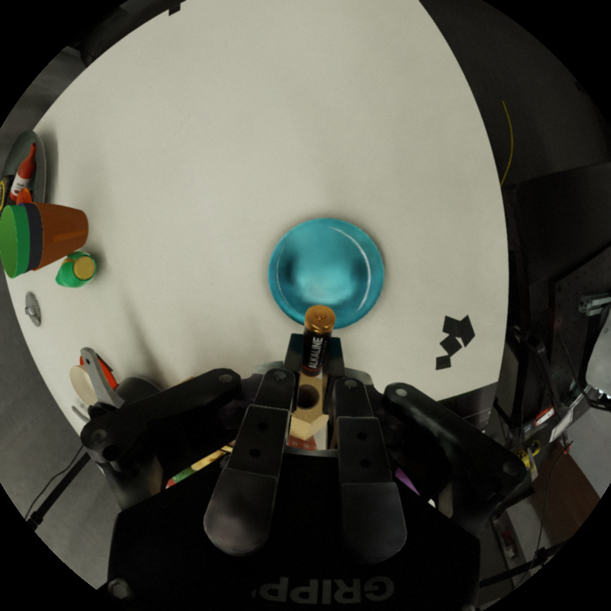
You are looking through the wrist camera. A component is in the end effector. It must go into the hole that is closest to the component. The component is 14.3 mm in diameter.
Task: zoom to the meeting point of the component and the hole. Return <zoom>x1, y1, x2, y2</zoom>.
<zoom>220, 290, 370, 440</zoom>
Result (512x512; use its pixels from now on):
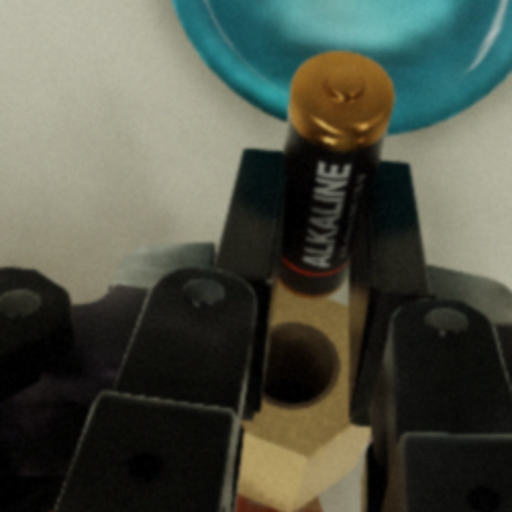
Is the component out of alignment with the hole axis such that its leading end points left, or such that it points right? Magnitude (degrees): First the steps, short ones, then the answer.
Leading end at [311, 266]
50 mm back along its center line: [344, 80]
If it were straight, that would be at [342, 77]
The difference has a component of 2.7 px right
At about 7.62 px/mm, that's 2.7 / 7.62 = 0.4 mm
Its back end leans asin(0.4 / 50) = 0° that way
Answer: 0°
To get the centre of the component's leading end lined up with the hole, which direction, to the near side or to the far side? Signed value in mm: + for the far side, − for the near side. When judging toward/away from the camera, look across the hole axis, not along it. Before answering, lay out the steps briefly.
Leading end at [311, 266], hole at [292, 365]
Gap along the axis ≈ 30.1 mm
Pushed straight in, it lands at [299, 335]
Its miss has a component of 30.2 px to the far side
Scale that way ≈ 4.35 px/mm
Offset = 30.2 / 4.35 = 6.9 mm
Answer: -6.9
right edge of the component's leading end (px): [351, 272]
